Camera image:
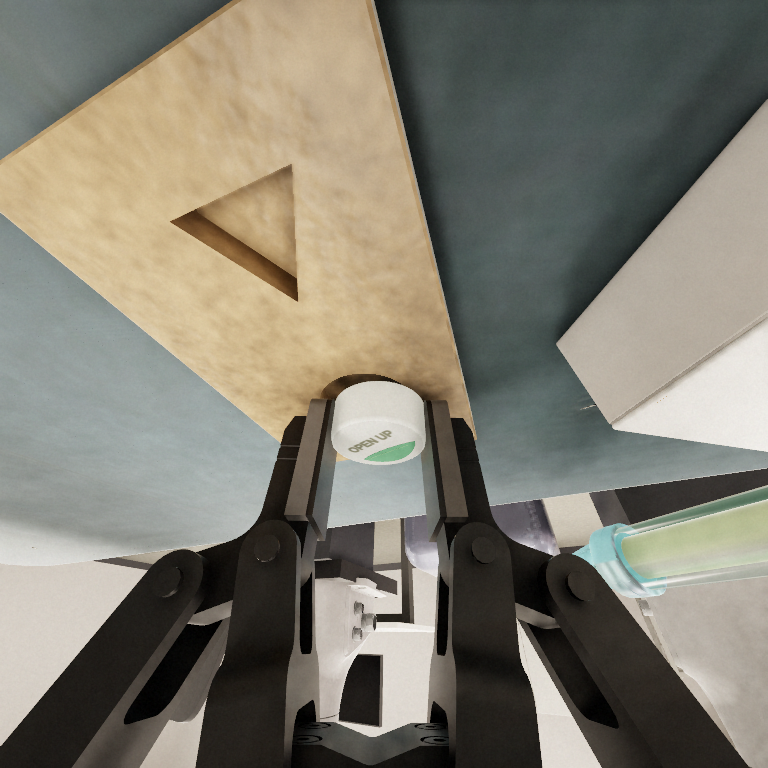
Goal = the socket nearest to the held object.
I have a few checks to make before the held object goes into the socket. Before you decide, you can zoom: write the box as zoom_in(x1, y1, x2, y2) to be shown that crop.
zoom_in(270, 310, 460, 500)
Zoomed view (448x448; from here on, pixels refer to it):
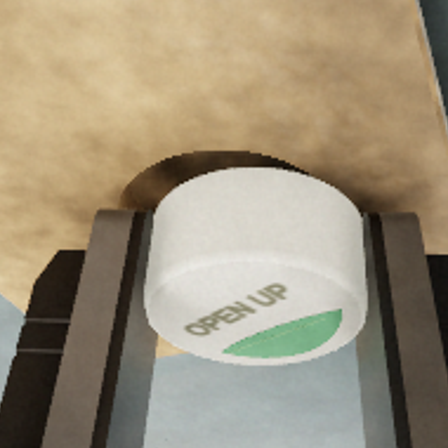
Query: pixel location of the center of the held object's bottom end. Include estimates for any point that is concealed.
(258, 234)
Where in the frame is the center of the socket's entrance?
(228, 225)
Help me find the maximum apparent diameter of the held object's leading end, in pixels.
212 px
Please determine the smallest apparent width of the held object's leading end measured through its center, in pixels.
121 px
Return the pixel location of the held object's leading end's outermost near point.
(263, 166)
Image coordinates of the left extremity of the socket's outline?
(117, 219)
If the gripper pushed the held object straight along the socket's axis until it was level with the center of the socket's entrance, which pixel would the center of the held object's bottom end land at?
(258, 224)
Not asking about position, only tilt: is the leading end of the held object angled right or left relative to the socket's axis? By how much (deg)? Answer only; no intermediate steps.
Right, 0.3°
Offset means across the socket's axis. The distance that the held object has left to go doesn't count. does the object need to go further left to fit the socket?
yes
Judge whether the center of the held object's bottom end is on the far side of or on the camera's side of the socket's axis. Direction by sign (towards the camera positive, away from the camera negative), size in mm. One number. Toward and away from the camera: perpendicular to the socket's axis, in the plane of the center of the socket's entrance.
0.7
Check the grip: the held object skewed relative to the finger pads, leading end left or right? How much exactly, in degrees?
Right, 0.9°
